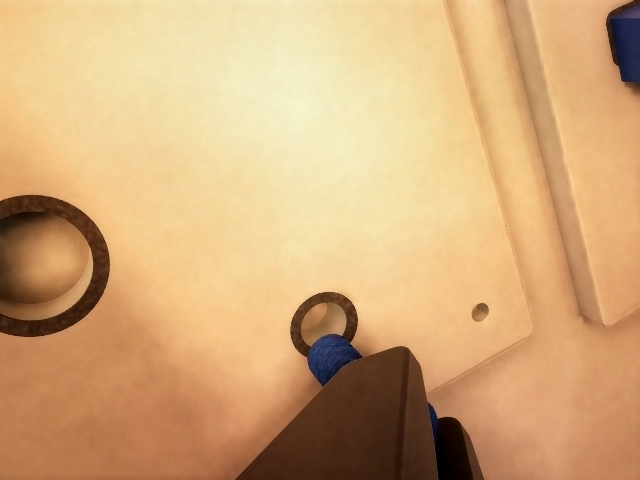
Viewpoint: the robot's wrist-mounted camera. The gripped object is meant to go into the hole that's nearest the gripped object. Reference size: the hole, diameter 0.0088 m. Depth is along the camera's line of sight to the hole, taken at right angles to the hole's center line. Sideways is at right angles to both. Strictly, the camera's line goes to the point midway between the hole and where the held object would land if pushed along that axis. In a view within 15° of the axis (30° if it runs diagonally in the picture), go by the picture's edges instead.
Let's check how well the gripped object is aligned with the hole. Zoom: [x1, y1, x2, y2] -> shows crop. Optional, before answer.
[220, 280, 390, 450]
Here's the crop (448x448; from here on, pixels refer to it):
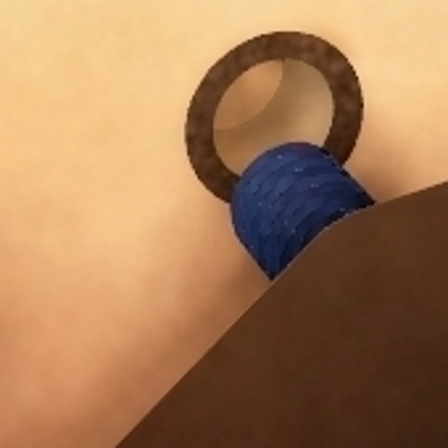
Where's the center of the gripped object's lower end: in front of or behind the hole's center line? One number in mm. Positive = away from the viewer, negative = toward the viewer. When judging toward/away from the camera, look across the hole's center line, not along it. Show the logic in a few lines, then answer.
Leading end at [285, 197], hole at [275, 121]
Gap along the axis ≈ 2.3 mm
Pushed straight in, it lands at [273, 183]
Its miss has a component of 42.7 px away from the viewer
Scale that way ≈ 12.86 px/mm
Offset = 42.7 / 12.86 = 3.3 mm
So: 3.3
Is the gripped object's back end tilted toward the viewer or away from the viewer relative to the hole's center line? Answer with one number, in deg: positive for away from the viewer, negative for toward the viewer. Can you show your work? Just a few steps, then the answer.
Leading end at [285, 197]
10 mm back along its center line: [343, 266]
If it were straight, that would be at [345, 262]
The difference has a component of 1.6 px away from the viewer
At about 13.49 px/mm, that's 1.6 / 13.49 = 0.1 mm
Its back end leans asin(0.1 / 10) = 1° that way, so its leading end points toward the viewer
So: 1
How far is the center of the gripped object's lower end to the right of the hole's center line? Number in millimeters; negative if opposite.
-3.0
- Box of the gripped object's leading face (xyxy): [227, 139, 343, 254]
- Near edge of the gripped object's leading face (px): [248, 158]
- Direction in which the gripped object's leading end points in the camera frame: [-0.35, -0.29, 0.89]
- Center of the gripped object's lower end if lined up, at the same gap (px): [288, 134]
